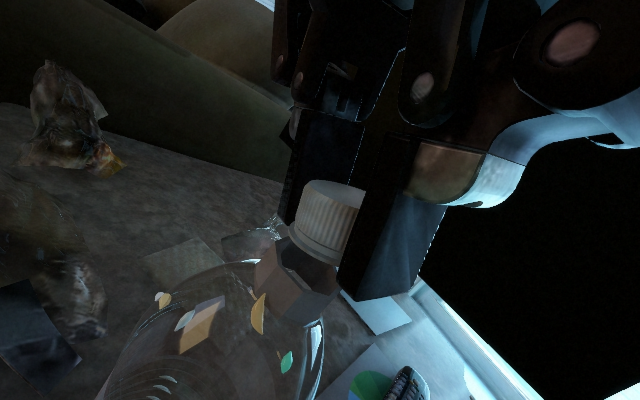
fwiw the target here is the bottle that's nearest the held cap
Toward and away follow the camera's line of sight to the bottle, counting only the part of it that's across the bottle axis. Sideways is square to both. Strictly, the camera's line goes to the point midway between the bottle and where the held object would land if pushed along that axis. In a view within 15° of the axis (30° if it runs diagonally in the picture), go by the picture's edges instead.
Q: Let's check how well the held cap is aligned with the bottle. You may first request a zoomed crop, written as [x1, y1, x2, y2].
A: [200, 140, 410, 350]
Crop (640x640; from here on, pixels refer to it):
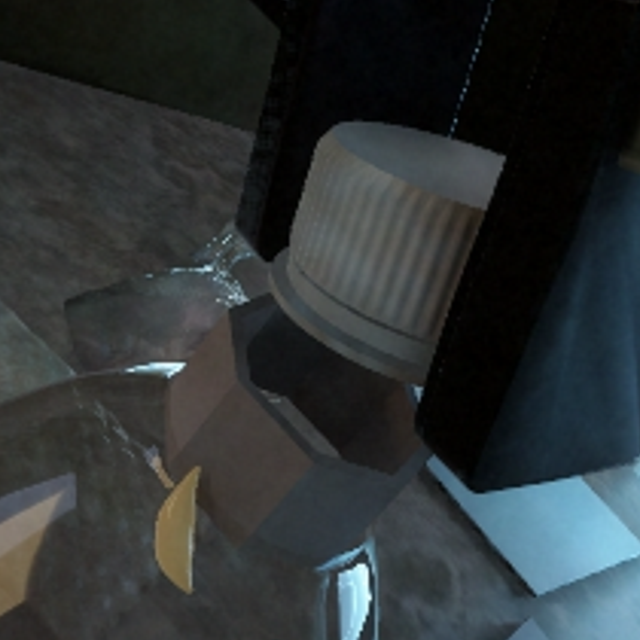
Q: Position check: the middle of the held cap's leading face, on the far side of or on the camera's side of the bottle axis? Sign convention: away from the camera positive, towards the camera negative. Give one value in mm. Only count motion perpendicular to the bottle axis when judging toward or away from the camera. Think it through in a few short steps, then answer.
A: Leading end at x=418, y=315, bottle at x=334, y=380
Gap along the axis ≈ 8.2 mm
Pushed straight on, it lands at x=369, y=371
Its miss has a component of 30.8 px away from the camera
Scale that way ≈ 5.01 px/mm
Offset = 30.8 / 5.01 = 6.1 mm
So: 6.1
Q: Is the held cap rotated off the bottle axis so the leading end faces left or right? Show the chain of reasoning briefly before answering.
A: Leading end at x=418, y=315
10 mm back along its center line: x=449, y=223
If it were straight, that would be at x=481, y=242
The difference has a component of 36.7 px left
At about 10.54 px/mm, that's 36.7 / 10.54 = 3.5 mm
Its rear end leans asin(3.5 / 10) = 20° that way, so its leading end points right
So: Right
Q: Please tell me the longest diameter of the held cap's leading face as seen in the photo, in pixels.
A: 316 px
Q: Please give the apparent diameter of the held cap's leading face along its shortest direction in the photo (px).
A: 120 px
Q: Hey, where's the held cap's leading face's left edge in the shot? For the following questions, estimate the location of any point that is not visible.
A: x=281, y=258
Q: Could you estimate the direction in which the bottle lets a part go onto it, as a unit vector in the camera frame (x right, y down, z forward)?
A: [-0.58, 0.75, 0.32]
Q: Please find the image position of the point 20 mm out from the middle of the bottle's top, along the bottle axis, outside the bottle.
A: x=464, y=228
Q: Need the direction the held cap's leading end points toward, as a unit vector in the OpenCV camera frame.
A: [-0.29, 0.92, 0.25]
